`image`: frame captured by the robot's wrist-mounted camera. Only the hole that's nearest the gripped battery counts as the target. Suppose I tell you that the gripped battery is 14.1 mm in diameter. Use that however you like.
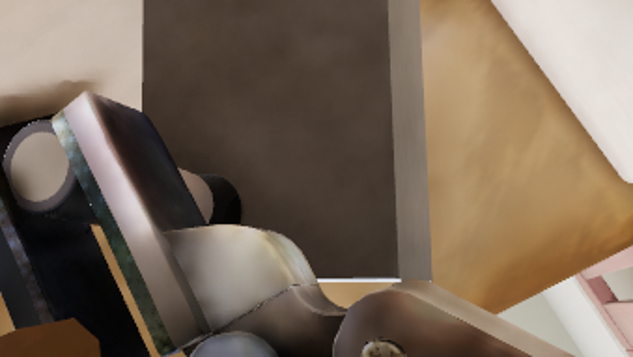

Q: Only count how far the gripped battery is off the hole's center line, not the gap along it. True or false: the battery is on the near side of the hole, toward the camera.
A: False

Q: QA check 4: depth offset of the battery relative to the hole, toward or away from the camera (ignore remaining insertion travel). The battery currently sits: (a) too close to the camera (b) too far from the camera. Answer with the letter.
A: b

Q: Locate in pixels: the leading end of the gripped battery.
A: (185, 206)

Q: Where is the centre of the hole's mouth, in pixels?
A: (205, 212)

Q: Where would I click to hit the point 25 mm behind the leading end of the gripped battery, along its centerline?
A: (125, 190)

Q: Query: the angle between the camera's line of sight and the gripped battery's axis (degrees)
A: 26

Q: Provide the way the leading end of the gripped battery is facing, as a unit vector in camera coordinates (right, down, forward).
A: [0.42, 0.14, 0.90]

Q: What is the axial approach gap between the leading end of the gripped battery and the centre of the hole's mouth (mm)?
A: 2

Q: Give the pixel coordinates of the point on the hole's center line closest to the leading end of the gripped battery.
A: (200, 211)

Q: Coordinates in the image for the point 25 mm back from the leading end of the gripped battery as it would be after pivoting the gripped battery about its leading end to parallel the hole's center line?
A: (125, 192)

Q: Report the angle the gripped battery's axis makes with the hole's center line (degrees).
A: 1
